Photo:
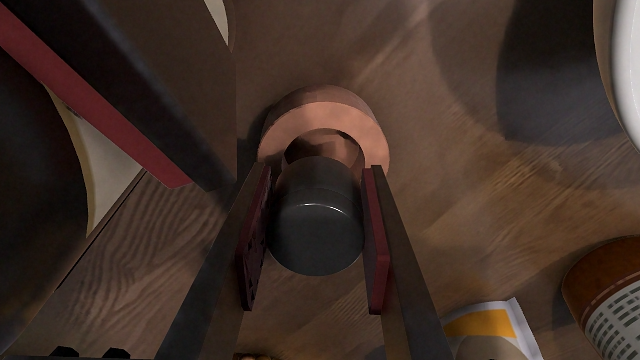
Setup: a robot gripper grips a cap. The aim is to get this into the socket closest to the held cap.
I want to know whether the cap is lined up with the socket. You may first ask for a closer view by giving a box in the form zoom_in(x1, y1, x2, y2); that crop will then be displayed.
zoom_in(230, 110, 420, 300)
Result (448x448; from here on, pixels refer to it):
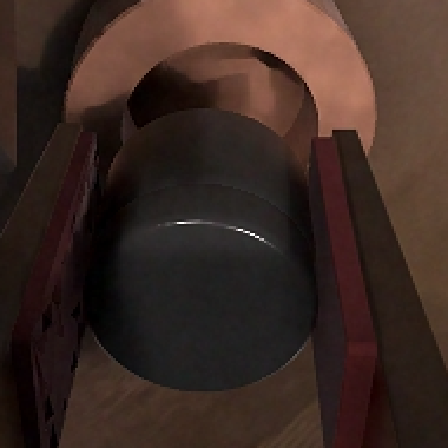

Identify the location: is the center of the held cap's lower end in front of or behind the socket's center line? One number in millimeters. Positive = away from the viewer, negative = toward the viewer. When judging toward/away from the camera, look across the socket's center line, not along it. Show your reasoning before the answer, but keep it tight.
Leading end at (206, 198), socket at (220, 134)
Gap along the axis ≈ 15.8 mm
Pushed straight in, it lands at (202, 146)
Its miss has a component of 9.9 px away from the viewer
Scale that way ≈ 5.02 px/mm
Offset = 9.9 / 5.02 = 2.0 mm
Answer: 2.0

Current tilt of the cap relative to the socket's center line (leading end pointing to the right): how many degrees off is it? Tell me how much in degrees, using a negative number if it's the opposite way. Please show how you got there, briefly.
Leading end at (206, 198)
20 mm back along its center line: (201, 280)
If it were straight, that would be at (213, 282)
The difference has a component of 11.4 px to the left
At about 7.47 px/mm, that's 11.4 / 7.47 = 1.5 mm
Its back end leans asin(1.5 / 20) = 4° that way, so its leading end points to the right
Answer: 4

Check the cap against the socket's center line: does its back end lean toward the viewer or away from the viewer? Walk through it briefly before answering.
If it were straight, the cap would be seen about 35° from end-on
It's seen about 34° from end-on
Its back end leans 35 - 34 = 1° toward the viewer, so its leading end points away from the viewer
Answer: Toward

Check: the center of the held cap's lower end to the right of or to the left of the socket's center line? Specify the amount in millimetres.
3.3 mm left

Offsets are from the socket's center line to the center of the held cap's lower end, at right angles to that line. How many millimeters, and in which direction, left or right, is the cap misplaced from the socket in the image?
3.3 mm, left
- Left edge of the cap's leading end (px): (107, 203)
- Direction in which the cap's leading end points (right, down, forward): [0.03, -0.52, 0.86]
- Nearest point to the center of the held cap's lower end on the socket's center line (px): (226, 185)
